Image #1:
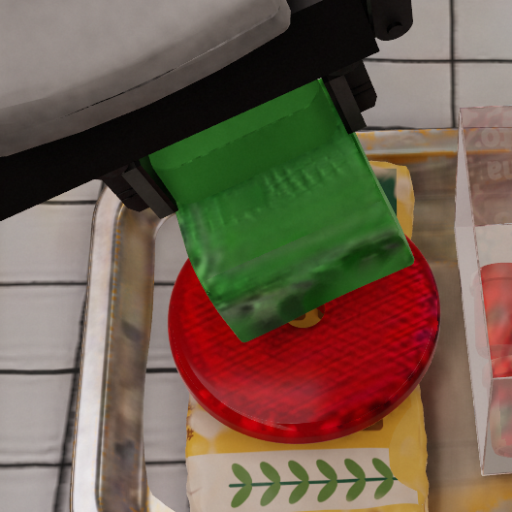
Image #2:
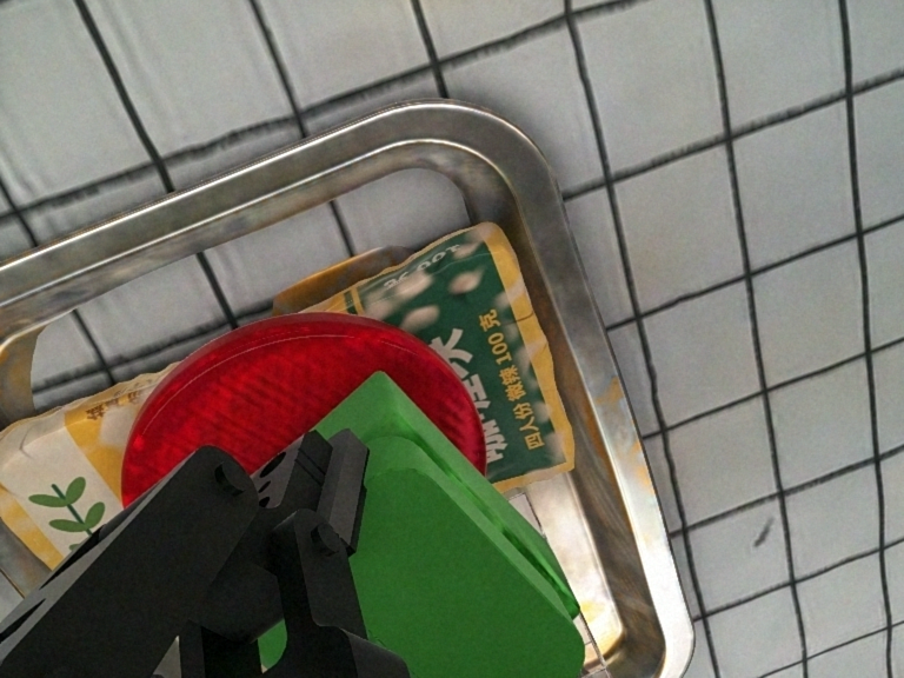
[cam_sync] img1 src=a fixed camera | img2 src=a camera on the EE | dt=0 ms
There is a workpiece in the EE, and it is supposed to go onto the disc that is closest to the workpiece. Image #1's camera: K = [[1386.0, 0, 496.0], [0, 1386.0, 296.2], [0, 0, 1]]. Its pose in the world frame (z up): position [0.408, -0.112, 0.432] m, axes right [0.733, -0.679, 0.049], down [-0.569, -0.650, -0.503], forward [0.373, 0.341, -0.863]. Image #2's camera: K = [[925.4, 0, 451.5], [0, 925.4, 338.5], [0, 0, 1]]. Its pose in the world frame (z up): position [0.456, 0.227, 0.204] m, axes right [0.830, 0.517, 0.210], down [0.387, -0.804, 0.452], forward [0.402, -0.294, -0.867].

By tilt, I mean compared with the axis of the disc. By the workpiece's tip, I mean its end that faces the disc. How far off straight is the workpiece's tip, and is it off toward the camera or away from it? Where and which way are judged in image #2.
15°, away from the camera
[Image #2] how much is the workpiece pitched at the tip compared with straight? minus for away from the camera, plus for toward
-15°
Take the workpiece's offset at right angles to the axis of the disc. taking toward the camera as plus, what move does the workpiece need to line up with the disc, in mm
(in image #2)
-1 mm
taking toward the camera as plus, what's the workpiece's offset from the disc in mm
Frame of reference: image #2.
+1 mm
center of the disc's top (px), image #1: (302, 309)
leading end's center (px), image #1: (303, 236)
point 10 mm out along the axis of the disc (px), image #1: (300, 295)
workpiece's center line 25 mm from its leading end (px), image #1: (278, 194)
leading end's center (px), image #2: (372, 542)
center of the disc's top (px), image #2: (310, 490)
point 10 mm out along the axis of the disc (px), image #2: (313, 513)
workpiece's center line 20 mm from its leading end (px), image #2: (379, 580)
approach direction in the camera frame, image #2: [-0.21, -0.45, 0.87]
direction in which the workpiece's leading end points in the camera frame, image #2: [-0.17, -0.21, 0.96]
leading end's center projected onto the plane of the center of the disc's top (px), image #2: (358, 477)
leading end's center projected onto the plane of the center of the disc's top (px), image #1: (308, 277)
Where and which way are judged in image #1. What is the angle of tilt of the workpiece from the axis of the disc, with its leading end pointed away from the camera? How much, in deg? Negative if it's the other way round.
-5
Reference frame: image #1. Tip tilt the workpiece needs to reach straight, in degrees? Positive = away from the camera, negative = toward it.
+5°
